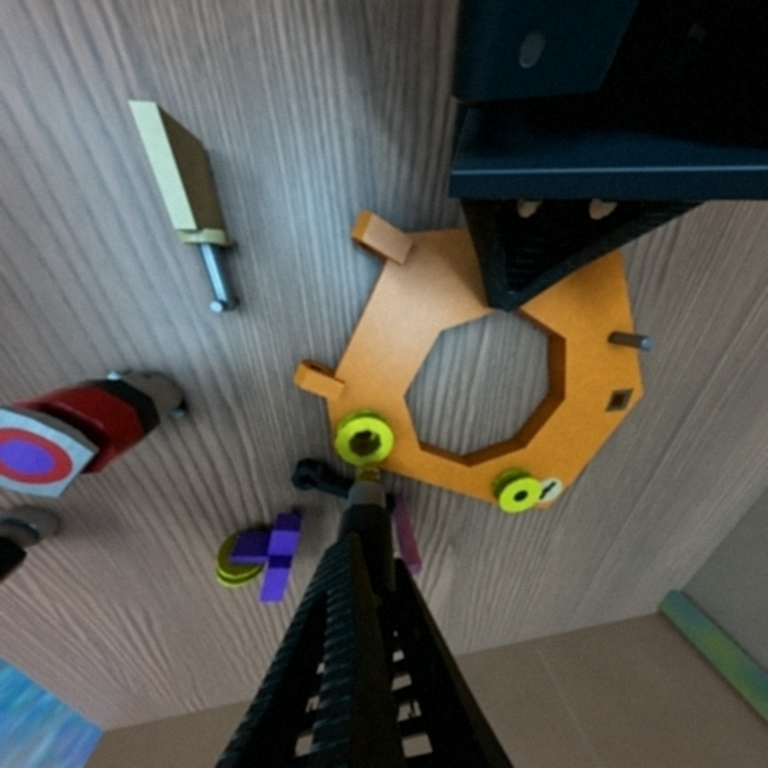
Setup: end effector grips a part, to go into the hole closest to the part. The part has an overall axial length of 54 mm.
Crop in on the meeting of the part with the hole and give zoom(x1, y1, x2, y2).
zoom(250, 420, 430, 600)
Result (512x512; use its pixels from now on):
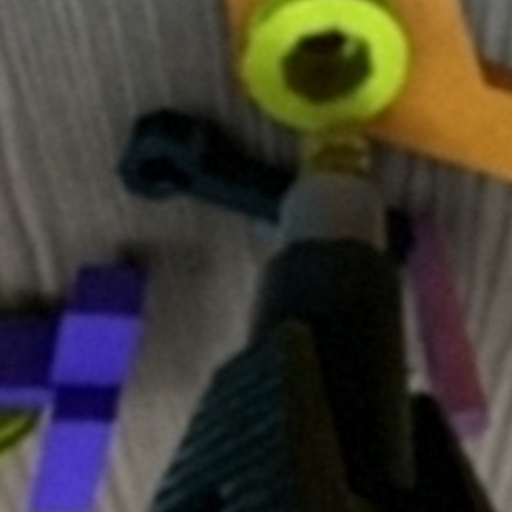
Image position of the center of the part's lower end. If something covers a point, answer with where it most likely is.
(335, 131)
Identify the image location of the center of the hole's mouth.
(327, 67)
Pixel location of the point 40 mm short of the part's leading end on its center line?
(326, 377)
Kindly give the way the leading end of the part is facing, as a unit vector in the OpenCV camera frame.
[-0.03, -0.46, 0.89]
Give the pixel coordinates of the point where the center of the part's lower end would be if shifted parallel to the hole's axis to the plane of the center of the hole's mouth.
(329, 66)
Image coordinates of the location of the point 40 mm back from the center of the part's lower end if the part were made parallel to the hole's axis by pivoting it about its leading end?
(357, 356)
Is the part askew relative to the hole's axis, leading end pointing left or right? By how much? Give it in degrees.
Right, 6 degrees
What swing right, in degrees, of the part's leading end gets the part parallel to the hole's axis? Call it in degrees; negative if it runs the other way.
-6
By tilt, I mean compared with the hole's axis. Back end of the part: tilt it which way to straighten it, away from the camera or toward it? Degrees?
Toward the camera, 5°
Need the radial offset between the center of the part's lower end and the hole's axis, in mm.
0 mm
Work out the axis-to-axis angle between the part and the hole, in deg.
8 degrees
